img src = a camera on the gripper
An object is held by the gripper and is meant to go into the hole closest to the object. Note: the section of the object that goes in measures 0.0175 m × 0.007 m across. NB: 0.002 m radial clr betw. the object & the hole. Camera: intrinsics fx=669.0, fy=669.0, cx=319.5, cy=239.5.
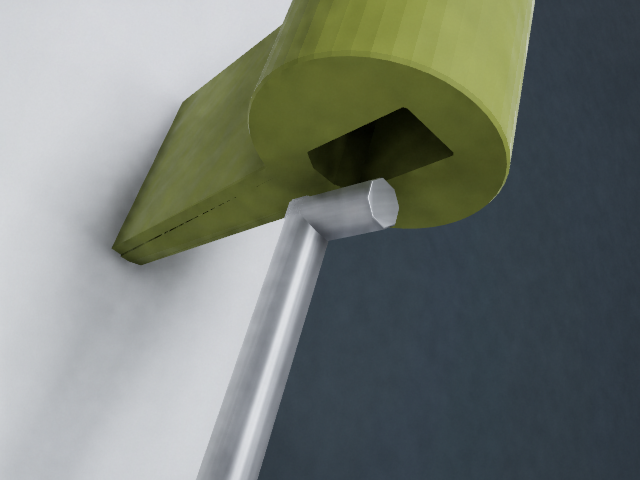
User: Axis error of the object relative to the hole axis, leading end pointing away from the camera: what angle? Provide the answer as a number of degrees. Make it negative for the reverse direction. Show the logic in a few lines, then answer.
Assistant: Leading end at [342, 194]
30 mm back along its center line: [286, 383]
If it were straight, that would be at [286, 383]
The difference has a component of 0.0 px farther from the camera
At about 2.33 px/mm, that's 0.0 / 2.33 = 0.0 mm
Its rear end leans asin(0.0 / 30) = 0° that way
=> 0
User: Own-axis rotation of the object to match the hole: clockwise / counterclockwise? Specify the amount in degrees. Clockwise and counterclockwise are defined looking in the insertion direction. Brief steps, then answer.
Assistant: Across its leading end, its midline runs from [329, 181] to [355, 207]
Matched to the hole, that would run from [327, 182] to [357, 206]
So it's rolled about 7° clockwise
=> 7° counterclockwise
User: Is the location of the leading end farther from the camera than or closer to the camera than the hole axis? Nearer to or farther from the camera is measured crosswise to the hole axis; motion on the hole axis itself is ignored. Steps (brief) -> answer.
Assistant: Leading end at [342, 194], hole at [372, 155]
Gap along the axis ≈ 4.3 mm
Pushed straight in, it lands at [349, 172]
Its miss has a component of 22.4 px farther from the camera
Scale that way ≈ 4.02 px/mm
Offset = 22.4 / 4.02 = 5.6 mm
=> farther
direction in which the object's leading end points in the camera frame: [0.26, -0.83, 0.49]
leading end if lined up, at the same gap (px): [366, 179]
